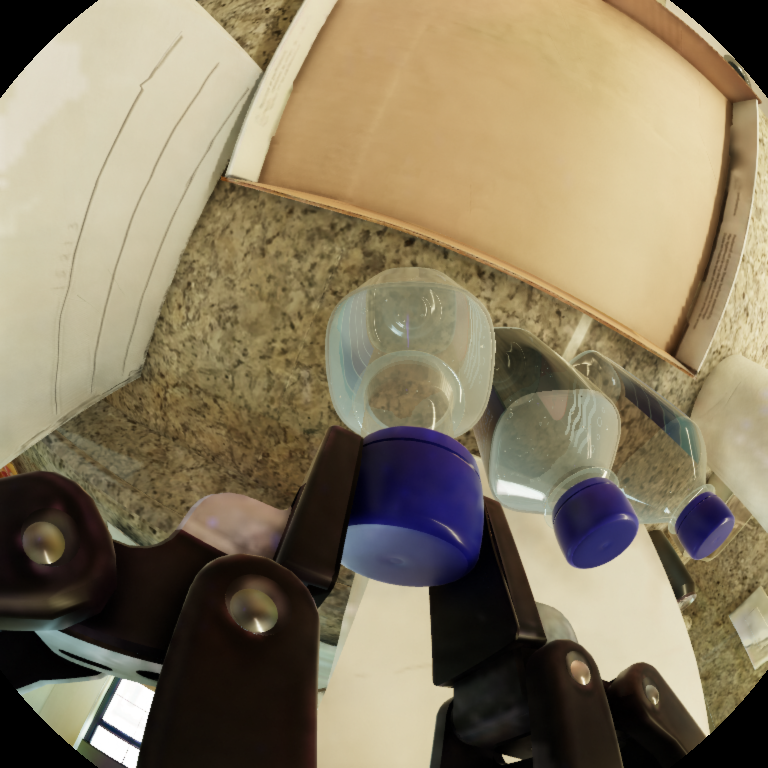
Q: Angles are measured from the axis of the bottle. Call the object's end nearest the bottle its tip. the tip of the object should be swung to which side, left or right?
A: left

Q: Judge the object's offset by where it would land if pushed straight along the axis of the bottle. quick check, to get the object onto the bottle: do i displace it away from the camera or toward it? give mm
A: toward the camera, 2.2 mm

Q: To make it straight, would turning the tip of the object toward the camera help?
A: No

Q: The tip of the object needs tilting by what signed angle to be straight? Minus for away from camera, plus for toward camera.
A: -11.7°

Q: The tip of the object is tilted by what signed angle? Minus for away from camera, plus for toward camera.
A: +11.7°

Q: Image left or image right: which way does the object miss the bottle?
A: Image right

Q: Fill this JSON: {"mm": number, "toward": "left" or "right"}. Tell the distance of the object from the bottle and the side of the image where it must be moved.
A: {"mm": 1.8, "toward": "left"}

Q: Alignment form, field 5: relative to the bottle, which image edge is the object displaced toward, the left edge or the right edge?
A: Right edge
